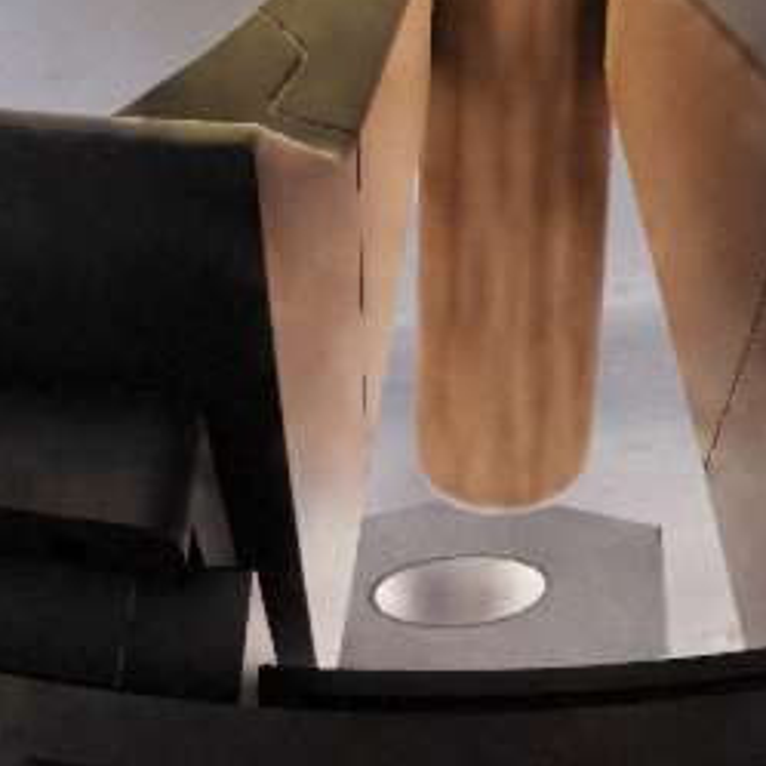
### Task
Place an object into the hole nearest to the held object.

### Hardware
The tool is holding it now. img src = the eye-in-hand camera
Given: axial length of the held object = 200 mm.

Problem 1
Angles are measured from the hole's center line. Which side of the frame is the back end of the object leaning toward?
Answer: Right
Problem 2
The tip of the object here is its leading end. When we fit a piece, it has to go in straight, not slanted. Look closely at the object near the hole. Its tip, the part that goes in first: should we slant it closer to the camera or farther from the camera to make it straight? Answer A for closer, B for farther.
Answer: A
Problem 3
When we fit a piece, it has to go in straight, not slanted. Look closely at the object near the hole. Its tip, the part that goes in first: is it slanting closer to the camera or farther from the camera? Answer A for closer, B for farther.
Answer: B
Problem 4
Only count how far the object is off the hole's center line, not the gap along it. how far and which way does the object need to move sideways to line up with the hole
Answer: 6.7 mm left
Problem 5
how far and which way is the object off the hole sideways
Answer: 6.7 mm right
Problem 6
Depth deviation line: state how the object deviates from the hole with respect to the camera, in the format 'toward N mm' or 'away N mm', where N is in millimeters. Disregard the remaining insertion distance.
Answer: toward 11.7 mm
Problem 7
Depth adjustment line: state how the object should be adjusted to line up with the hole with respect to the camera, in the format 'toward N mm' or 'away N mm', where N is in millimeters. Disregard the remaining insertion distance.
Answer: away 11.7 mm
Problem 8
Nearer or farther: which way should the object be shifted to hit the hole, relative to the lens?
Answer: Farther
